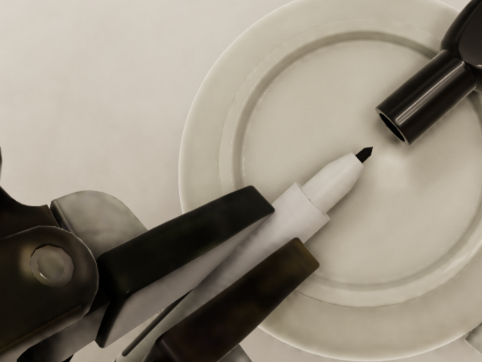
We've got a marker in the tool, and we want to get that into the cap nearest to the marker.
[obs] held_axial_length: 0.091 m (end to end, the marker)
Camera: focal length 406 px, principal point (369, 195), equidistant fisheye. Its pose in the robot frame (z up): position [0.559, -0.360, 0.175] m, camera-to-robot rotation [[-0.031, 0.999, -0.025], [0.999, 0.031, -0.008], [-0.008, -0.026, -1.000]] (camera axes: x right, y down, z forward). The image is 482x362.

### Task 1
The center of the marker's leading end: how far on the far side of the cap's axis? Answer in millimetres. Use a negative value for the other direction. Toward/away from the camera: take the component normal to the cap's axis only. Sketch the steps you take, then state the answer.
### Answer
Leading end at (373, 146), cap at (391, 127)
Gap along the axis ≈ 5.1 mm
Pushed straight in, it lands at (392, 129)
Its miss has a component of 1.4 px away from the camera
Scale that way ≈ 0.78 px/mm
Offset = 1.4 / 0.78 = 1.8 mm
=> 1.8
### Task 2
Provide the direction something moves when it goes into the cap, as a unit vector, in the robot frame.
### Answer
[-0.69, 0.72, 0.01]
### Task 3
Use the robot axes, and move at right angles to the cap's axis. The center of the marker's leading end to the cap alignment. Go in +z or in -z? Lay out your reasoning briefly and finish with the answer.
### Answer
Move down in the image ≈ -0.4 mm, along [0.72, 0.69, -0.11]
Move away from the camera ≈ -1.8 mm, along [-0.08, -0.07, -0.99]
z: -0.4 × -0.11 + -1.8 × -0.99 = 1.8 mm
=> +z
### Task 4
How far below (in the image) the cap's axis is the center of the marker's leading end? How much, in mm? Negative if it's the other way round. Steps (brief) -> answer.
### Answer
Leading end at (373, 146), cap at (391, 127)
Gap along the axis ≈ 5.1 mm
Pushed straight in, it lands at (392, 129)
Its miss has a component of 2.0 px down in the image
Scale that way ≈ 5.08 px/mm
Offset = 2.0 / 5.08 = 0.4 mm
=> 0.4
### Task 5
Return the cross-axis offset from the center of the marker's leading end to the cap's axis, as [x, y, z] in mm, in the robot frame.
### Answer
[-0.1, -0.1, 1.8]
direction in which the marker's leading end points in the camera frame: [0.74, -0.67, 0.02]
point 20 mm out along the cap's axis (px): (315, 195)
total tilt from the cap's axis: 1 degree
